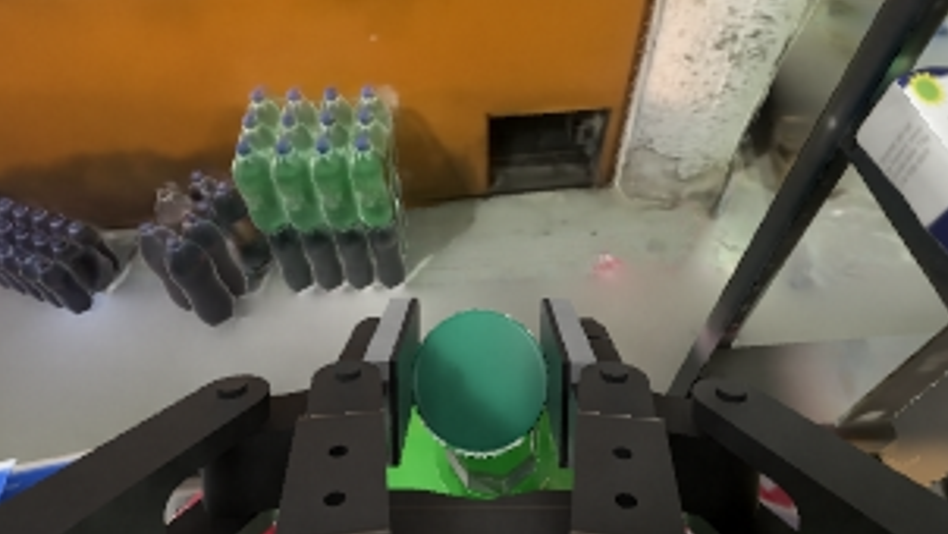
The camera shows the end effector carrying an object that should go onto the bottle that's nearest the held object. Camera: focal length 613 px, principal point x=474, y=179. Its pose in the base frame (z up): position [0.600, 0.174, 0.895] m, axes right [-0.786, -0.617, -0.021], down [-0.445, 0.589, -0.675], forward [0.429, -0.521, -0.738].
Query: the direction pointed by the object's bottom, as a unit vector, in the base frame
[0.19, -0.23, -0.95]

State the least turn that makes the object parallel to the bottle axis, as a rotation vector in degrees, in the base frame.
[13, 11, 0]

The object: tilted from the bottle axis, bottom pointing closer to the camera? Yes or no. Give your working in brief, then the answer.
If it were straight, the object would be seen about 24° from end-on
It's seen about 6° from end-on
Its top leans 24 - 6 = 18° closer to the camera, so its bottom points farther from the camera
Answer: No

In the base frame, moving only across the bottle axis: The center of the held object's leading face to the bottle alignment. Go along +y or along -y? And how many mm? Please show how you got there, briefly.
Move right ≈ 3.2 mm, along [-0.79, -0.62, 0.00]
Move farther from the camera ≈ -2.3 mm, along [0.62, -0.79, 0.00]
y: 3.2 × -0.62 + -2.3 × -0.79 = -0.2 mm
Answer: -y, 0.2 mm

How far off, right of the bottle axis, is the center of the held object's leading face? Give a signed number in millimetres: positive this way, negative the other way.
-3.2

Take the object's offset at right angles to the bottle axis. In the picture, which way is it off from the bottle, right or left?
left

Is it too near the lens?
No

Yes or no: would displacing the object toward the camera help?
Yes

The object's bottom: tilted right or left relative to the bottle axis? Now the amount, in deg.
Left, 1 deg

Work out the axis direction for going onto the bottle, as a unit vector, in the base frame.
[0.00, 0.00, -1.00]
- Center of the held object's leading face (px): x=479, y=386
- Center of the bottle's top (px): x=493, y=429
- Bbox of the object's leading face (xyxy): [414, 321, 544, 457]
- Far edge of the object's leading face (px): x=479, y=320
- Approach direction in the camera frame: [0.02, 0.67, 0.74]
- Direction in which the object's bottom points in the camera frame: [0.01, 0.43, 0.91]
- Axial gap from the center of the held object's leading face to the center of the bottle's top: 21.9 mm
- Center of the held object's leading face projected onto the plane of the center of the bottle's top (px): x=480, y=421
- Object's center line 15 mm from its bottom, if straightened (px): x=478, y=357
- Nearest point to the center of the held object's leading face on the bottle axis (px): x=493, y=395
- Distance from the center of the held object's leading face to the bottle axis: 4.0 mm
